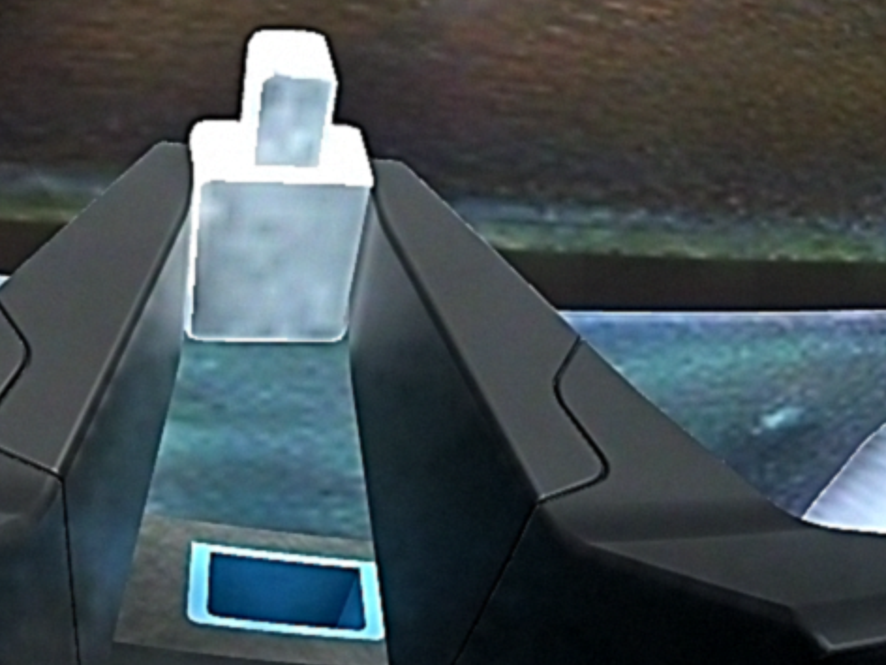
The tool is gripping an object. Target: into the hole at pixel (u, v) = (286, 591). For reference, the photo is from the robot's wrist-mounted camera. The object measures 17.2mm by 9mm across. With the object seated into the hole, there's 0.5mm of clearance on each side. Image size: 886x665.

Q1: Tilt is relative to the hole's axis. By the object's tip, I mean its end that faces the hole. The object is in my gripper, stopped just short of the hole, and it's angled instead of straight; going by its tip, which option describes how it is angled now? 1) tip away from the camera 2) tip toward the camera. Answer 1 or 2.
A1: 1

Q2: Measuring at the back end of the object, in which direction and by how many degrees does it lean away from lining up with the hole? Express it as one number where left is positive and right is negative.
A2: +3.2°

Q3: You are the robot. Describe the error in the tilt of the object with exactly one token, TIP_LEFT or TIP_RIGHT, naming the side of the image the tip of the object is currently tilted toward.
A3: TIP_RIGHT

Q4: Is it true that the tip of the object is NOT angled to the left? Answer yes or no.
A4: yes

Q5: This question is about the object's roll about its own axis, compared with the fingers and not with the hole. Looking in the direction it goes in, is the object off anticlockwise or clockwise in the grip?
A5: anticlockwise

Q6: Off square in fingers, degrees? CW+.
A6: -4.7°

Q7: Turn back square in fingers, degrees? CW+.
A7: +4.7°

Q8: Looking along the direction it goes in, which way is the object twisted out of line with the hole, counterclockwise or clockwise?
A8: It's twisted 4.8° counterclockwise out of line.

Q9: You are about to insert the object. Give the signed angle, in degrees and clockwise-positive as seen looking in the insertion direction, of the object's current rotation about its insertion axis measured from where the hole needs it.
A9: -4.8°

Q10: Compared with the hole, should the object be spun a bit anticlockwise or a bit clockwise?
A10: clockwise

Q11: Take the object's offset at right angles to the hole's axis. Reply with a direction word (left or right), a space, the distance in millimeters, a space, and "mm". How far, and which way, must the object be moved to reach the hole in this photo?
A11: right 10.6 mm

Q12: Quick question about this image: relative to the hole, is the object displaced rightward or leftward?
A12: It's displaced leftward.

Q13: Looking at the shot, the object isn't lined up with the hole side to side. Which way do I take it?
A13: Right

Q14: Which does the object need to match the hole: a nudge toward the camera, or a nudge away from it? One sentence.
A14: It needs a nudge toward the camera.

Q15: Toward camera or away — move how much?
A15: 11.3 mm toward the camera.

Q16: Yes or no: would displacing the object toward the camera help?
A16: Yes
